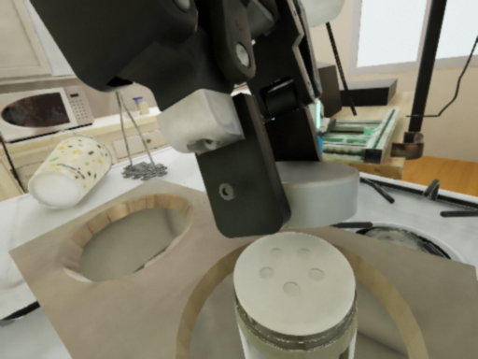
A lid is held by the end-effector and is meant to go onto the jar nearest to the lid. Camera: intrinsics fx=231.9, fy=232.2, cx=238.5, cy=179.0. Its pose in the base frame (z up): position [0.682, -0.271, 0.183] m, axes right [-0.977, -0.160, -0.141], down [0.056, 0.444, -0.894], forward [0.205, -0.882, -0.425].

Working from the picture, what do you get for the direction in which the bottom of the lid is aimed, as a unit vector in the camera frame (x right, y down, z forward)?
[0.05, 0.98, 0.21]
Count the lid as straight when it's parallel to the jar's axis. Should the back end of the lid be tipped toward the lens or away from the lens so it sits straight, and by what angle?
Toward the lens, 14°
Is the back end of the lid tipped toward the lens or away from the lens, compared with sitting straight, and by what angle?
Away from the lens, 14°
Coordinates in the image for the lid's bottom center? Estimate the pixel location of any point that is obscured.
[291, 203]
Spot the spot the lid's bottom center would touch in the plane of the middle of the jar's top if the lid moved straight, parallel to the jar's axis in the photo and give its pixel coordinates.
[292, 234]
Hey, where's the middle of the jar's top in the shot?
[290, 267]
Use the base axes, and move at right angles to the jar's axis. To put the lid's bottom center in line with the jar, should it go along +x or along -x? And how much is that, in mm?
+x, 1.6 mm
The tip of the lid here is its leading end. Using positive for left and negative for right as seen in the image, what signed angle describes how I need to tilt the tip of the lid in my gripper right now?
-3°
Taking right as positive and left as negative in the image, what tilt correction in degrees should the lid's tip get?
3°
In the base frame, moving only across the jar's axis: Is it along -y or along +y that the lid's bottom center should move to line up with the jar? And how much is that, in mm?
+y, 17.1 mm
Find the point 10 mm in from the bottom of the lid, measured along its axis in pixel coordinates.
[291, 177]
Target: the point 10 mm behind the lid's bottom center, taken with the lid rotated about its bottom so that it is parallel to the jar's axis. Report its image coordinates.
[290, 179]
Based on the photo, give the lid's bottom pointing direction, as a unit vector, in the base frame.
[0.05, 0.24, -0.97]
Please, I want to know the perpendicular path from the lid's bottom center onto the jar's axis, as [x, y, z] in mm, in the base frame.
[1.6, 17.1, 0.0]
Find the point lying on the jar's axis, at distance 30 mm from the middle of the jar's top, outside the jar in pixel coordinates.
[285, 190]
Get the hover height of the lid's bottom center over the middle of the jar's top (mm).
14.5 mm
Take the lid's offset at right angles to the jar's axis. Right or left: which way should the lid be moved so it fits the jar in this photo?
left
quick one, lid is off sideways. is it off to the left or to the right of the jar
to the right
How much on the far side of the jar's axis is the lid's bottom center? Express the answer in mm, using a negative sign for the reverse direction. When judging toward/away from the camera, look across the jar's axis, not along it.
17.1
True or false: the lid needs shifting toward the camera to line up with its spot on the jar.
True
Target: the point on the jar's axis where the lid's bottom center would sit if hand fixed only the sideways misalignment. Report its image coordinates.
[288, 233]
